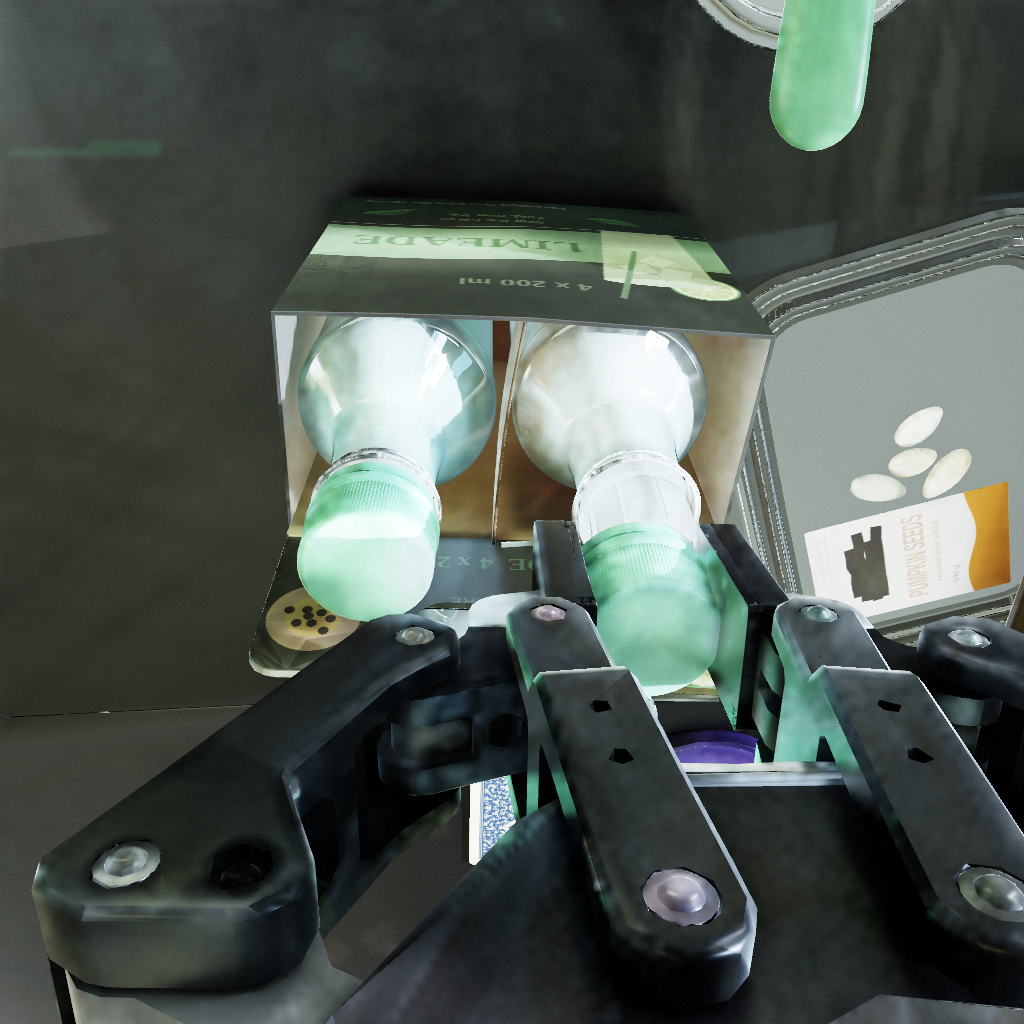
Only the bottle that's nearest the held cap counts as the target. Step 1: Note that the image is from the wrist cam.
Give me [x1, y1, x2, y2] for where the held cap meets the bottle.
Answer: [510, 420, 780, 690]
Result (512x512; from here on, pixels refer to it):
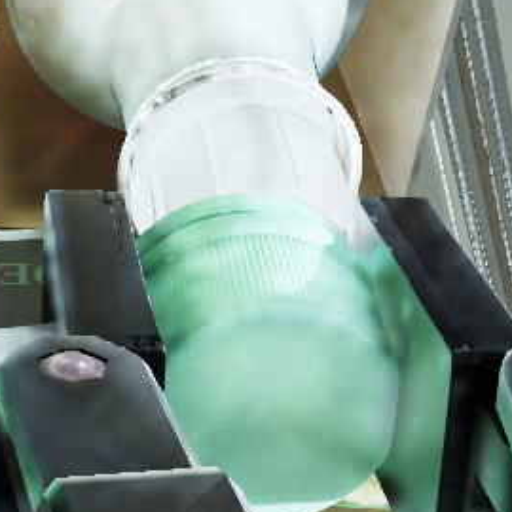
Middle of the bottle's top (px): (264, 270)
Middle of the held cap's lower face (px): (234, 300)
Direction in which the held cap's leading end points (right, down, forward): [-0.03, -0.50, 0.86]
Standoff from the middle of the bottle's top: 0.0032 m
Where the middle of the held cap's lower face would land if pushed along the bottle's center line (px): (230, 281)

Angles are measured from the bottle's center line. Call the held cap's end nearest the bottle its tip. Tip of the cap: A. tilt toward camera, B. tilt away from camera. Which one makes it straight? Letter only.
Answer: A

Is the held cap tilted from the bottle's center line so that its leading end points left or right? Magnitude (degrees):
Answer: Left, 1 degree
